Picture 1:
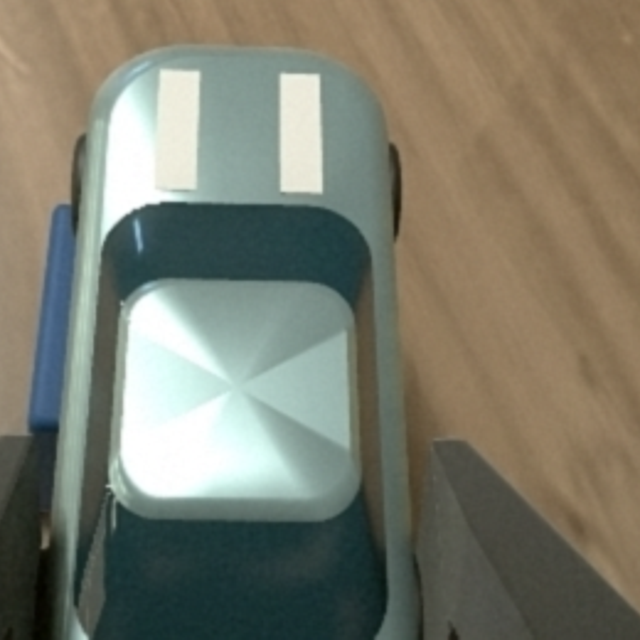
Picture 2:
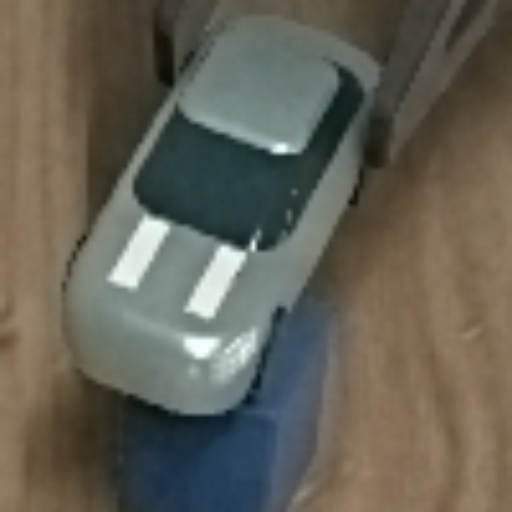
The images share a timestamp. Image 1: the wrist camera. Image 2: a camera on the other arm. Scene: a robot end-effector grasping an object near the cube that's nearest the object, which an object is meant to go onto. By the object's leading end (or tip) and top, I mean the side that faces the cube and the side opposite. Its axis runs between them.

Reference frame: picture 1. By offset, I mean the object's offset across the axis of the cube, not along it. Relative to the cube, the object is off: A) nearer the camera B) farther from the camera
A

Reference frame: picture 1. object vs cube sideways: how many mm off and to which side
8.6 mm, right

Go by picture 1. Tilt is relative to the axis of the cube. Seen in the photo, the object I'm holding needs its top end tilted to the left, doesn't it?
No
